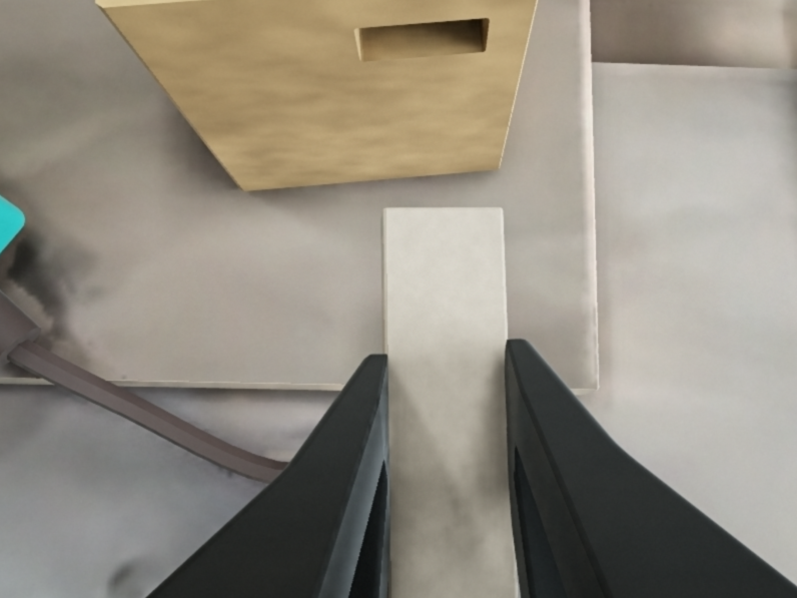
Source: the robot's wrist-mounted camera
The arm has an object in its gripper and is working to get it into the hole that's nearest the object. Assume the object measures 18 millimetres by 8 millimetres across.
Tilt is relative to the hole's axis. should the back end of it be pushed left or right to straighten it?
right
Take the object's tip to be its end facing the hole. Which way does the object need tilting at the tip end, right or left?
Left
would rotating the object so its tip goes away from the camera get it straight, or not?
yes
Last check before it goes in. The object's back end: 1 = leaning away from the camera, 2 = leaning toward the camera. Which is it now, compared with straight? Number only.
1
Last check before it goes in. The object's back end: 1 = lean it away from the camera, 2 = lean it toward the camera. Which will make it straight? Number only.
2
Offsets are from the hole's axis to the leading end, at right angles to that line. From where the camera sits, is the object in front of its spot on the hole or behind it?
behind
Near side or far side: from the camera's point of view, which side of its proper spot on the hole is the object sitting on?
Far side
